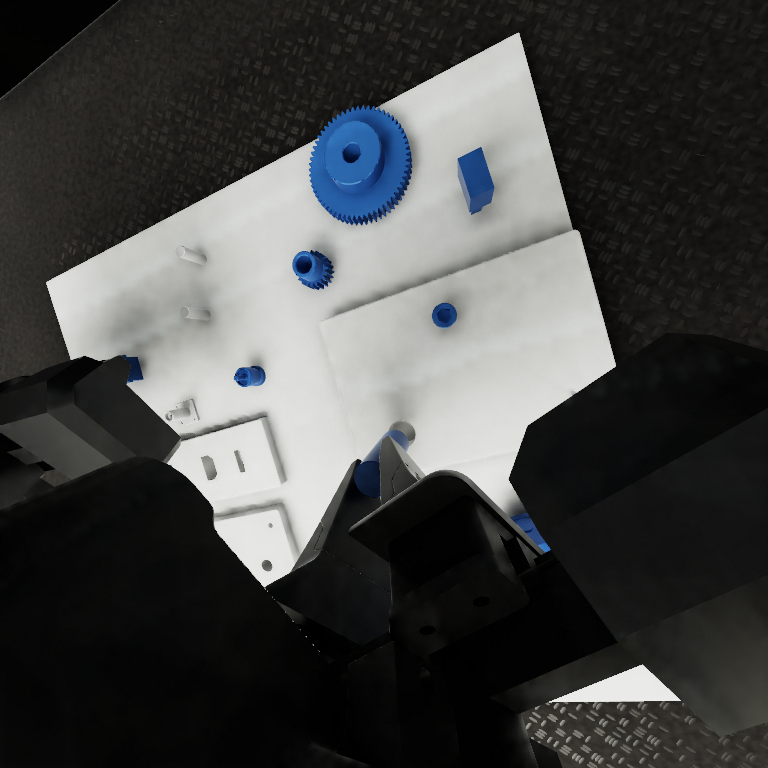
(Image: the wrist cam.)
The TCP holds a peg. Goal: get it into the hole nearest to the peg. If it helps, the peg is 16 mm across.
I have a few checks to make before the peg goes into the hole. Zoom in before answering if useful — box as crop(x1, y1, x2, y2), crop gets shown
crop(350, 400, 450, 500)
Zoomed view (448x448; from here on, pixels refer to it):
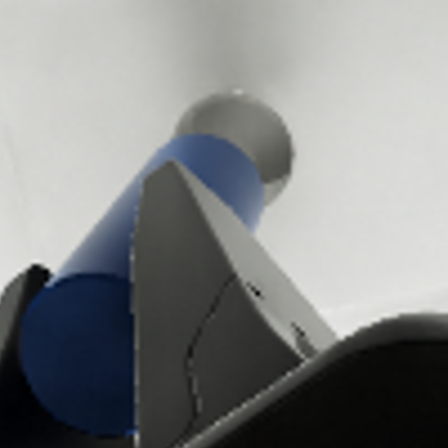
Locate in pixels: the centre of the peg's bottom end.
(202, 194)
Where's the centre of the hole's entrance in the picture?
(231, 153)
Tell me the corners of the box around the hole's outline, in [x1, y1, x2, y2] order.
[171, 92, 293, 213]
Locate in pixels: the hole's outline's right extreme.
(294, 156)
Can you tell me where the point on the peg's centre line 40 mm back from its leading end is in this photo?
(123, 318)
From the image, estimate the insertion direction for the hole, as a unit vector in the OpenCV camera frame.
[0.23, -0.10, 0.97]
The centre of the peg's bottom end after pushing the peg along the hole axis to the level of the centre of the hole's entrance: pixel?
(222, 165)
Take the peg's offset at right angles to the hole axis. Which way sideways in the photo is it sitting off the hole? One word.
left
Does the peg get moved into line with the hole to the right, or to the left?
right
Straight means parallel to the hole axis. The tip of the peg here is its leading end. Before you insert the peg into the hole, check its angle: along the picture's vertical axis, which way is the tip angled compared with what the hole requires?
Up
